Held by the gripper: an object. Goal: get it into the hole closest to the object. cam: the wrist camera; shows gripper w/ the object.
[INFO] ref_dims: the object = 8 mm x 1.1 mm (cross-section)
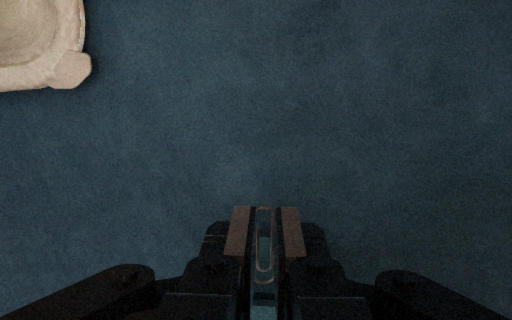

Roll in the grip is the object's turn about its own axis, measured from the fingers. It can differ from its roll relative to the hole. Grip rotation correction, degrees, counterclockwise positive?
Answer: -13°
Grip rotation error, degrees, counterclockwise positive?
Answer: +13°
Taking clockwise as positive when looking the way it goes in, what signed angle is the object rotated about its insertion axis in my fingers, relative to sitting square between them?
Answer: -13°
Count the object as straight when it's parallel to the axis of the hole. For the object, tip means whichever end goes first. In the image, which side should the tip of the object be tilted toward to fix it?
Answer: Right
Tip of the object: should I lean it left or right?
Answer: Right.
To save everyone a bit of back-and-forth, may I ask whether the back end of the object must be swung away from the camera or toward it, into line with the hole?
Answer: Away
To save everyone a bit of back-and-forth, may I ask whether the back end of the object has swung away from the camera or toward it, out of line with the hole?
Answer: Toward
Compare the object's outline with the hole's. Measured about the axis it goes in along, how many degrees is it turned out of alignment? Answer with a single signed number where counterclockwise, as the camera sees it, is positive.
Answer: +23 degrees
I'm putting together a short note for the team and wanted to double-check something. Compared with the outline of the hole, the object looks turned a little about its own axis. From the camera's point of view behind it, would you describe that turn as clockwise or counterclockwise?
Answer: Counterclockwise
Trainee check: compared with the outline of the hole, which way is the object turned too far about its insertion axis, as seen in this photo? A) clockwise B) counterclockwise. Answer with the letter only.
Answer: B
